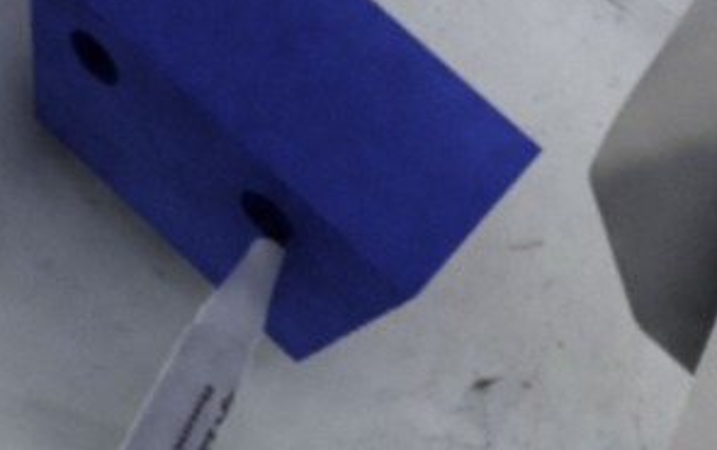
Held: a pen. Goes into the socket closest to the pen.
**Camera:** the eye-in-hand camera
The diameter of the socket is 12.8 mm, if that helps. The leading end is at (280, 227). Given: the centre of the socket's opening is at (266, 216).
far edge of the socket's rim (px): (256, 226)
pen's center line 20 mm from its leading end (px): (236, 312)
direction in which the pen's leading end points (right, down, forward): [0.46, -0.79, 0.41]

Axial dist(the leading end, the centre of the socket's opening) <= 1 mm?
yes
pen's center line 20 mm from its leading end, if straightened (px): (210, 300)
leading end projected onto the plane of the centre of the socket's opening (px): (280, 227)
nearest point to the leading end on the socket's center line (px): (266, 216)

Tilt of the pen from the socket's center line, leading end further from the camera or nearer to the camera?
further

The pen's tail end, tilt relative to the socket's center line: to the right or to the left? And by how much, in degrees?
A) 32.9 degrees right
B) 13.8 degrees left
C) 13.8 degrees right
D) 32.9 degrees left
C

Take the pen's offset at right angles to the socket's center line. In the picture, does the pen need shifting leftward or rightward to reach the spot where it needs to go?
It needs shifting leftward.

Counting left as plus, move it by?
3 mm
